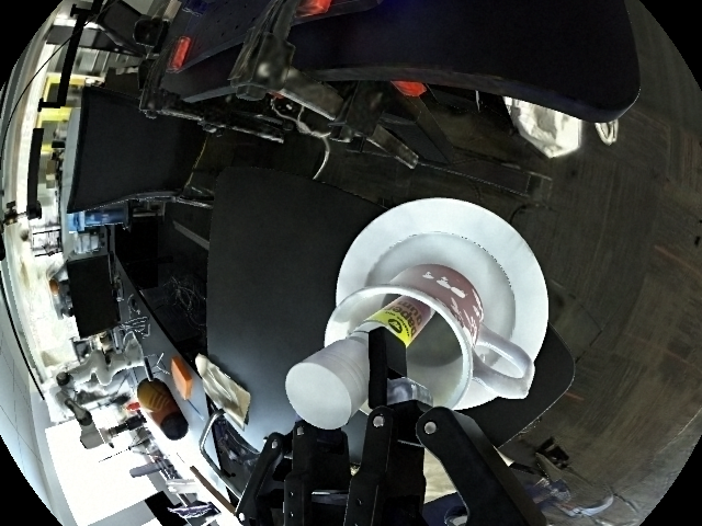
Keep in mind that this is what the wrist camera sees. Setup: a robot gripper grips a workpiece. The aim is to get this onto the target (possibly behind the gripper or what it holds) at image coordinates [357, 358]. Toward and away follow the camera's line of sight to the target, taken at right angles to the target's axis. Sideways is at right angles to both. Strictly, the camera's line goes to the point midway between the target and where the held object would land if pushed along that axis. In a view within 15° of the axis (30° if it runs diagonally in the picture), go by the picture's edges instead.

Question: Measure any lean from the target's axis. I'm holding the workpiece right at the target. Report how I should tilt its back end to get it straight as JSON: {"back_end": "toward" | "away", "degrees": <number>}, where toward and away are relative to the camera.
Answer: {"back_end": "away", "degrees": 6}
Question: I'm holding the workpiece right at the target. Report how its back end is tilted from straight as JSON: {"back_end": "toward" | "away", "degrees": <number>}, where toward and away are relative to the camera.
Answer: {"back_end": "toward", "degrees": 6}
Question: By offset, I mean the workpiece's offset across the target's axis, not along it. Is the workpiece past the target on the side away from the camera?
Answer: No
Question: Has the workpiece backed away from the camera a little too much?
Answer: No
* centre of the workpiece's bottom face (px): (350, 369)
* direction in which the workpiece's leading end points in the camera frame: [0.44, -0.05, 0.90]
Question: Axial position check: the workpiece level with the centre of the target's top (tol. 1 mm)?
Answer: no
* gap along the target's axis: 12.0 mm
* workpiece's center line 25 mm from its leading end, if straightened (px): (318, 395)
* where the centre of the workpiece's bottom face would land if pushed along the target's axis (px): (362, 358)
